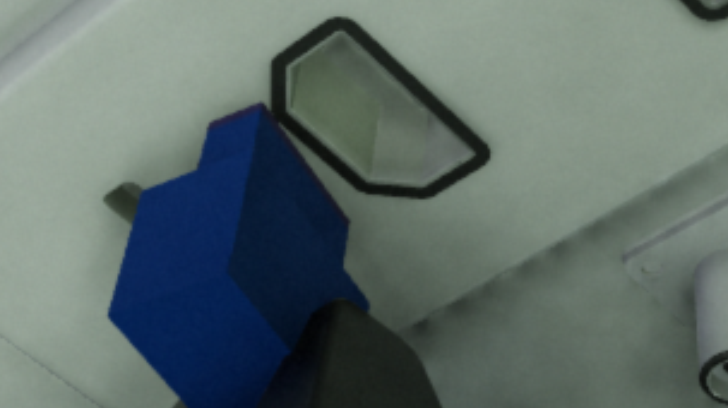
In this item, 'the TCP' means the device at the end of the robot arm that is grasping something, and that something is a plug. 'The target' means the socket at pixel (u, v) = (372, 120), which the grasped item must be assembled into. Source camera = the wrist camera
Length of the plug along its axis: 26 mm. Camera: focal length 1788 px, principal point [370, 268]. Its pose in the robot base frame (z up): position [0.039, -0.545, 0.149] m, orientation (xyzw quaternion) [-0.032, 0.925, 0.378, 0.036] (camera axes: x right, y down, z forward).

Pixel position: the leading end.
[272, 176]

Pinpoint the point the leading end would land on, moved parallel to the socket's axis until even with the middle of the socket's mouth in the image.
[279, 139]

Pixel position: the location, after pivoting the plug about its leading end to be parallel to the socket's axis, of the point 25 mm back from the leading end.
[234, 366]

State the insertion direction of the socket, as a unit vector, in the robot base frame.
[0.00, 0.00, -1.00]

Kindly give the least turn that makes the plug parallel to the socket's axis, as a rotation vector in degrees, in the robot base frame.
[-1, 0, 0]

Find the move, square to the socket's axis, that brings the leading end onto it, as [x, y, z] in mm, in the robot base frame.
[-9.1, -3.4, 0.0]

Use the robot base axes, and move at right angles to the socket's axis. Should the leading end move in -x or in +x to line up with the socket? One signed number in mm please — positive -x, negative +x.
9.1

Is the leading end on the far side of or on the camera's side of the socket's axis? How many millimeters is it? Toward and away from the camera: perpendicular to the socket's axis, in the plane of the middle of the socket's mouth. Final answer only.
Far side, 4.4 mm

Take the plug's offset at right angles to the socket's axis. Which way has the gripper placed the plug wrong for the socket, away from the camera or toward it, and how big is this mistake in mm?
Away from the camera, 4.4 mm.

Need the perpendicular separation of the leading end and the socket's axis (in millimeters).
9.7 mm
